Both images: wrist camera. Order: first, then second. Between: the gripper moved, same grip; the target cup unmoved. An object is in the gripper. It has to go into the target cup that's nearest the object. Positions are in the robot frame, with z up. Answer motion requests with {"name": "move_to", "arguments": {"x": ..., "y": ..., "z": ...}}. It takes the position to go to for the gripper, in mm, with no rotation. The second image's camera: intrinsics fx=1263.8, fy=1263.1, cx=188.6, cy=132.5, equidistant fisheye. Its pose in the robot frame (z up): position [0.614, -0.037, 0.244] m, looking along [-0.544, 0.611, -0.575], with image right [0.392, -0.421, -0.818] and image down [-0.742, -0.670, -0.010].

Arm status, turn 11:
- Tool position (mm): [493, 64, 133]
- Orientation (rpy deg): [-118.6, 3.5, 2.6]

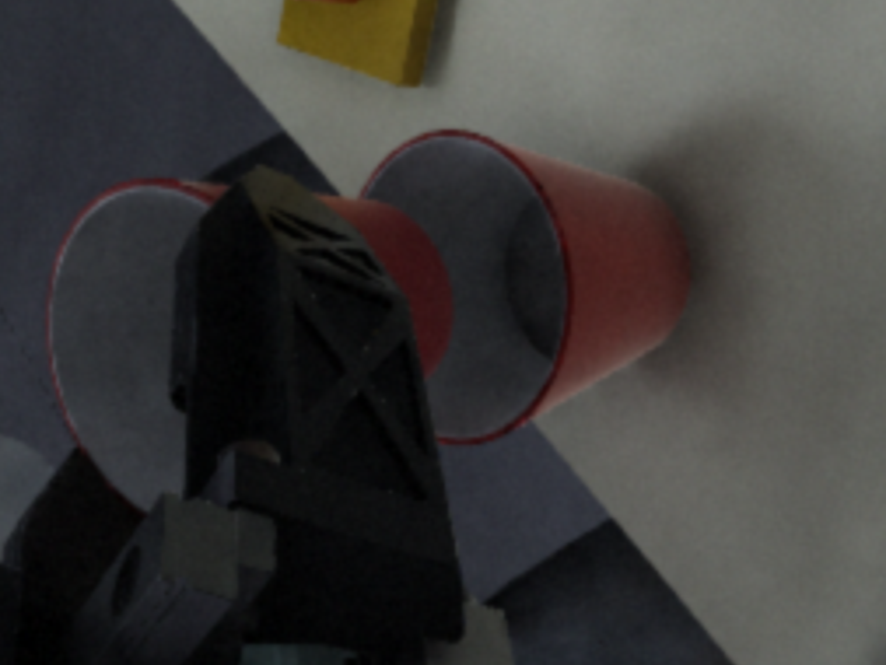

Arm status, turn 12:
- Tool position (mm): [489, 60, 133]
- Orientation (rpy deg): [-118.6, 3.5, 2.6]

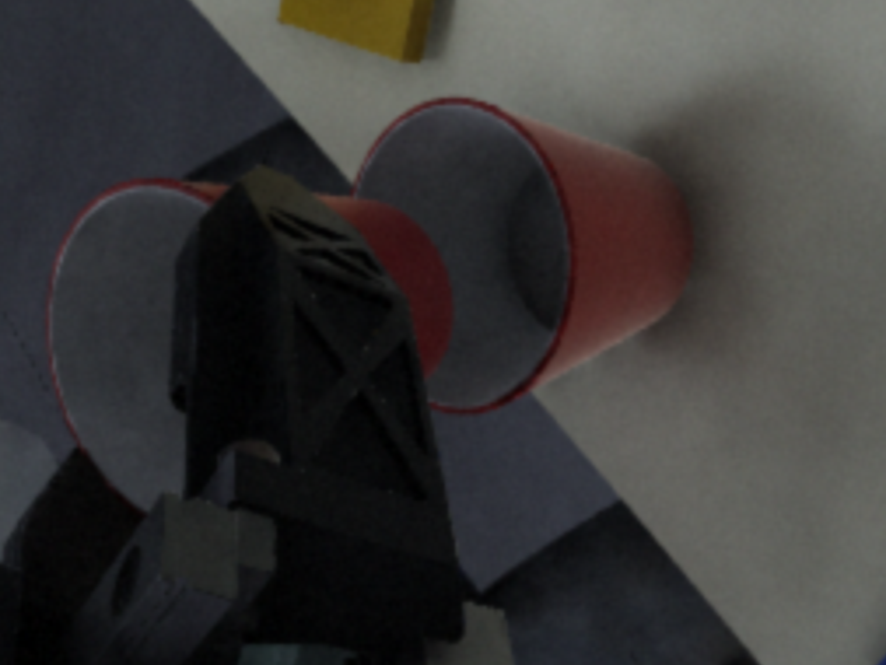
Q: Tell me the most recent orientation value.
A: [-118.6, 3.5, 2.6]
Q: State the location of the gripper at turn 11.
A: [493, 64, 133]
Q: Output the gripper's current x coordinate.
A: 489 mm
